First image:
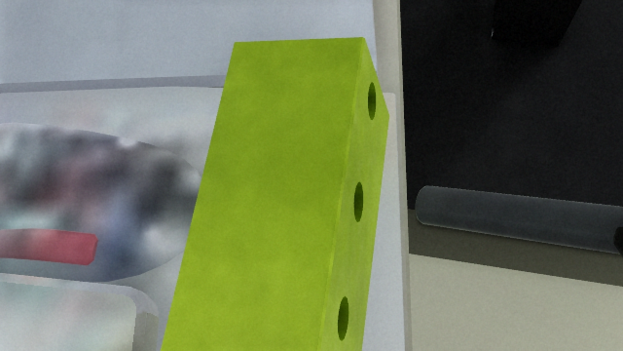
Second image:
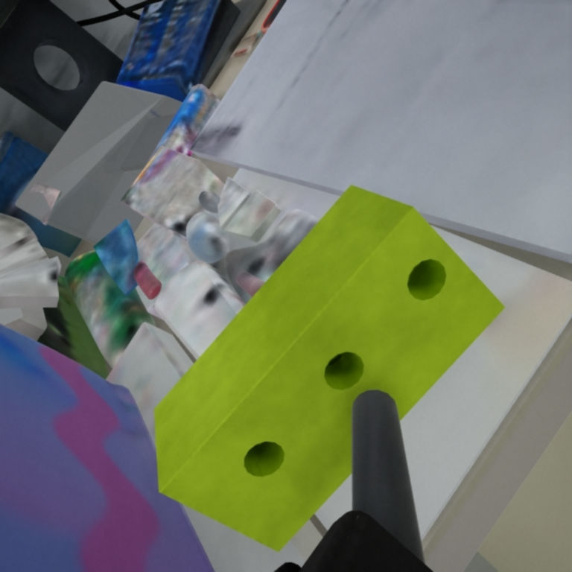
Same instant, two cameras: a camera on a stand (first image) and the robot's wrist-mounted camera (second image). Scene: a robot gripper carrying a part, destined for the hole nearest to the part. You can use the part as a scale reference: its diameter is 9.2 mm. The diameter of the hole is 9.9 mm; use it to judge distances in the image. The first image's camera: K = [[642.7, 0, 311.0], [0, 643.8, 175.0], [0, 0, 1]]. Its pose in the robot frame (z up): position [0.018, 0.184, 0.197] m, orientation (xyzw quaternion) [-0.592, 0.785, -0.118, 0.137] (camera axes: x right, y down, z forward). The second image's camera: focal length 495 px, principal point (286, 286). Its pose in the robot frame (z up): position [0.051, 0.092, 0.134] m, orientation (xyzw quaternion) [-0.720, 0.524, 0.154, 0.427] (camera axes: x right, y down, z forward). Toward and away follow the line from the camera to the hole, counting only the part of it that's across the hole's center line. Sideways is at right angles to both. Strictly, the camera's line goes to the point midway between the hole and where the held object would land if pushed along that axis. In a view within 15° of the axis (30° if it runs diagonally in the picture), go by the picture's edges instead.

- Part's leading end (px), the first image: (423, 204)
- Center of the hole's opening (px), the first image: (358, 202)
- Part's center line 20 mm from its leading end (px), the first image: (505, 215)
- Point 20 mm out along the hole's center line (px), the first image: (442, 205)
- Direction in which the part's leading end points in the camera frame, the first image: [-0.75, -0.08, 0.65]
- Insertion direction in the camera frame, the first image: [-0.95, -0.03, 0.30]
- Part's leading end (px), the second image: (374, 407)
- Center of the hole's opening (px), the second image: (344, 371)
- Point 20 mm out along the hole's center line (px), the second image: (383, 420)
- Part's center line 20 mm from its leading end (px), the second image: (379, 469)
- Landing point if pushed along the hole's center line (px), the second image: (345, 371)
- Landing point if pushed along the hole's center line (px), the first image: (358, 201)

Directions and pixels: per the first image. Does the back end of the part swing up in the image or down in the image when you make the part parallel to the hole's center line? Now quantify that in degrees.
4° up

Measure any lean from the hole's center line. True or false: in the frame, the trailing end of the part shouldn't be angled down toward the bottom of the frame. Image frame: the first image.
True

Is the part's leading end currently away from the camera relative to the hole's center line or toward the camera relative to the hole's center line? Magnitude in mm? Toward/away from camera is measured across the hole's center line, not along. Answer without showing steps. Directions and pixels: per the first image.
0.2 mm away

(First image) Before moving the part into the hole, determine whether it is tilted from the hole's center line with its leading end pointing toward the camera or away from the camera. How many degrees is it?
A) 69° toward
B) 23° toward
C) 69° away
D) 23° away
D

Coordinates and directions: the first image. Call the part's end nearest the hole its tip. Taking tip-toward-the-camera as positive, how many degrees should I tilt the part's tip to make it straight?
23 degrees
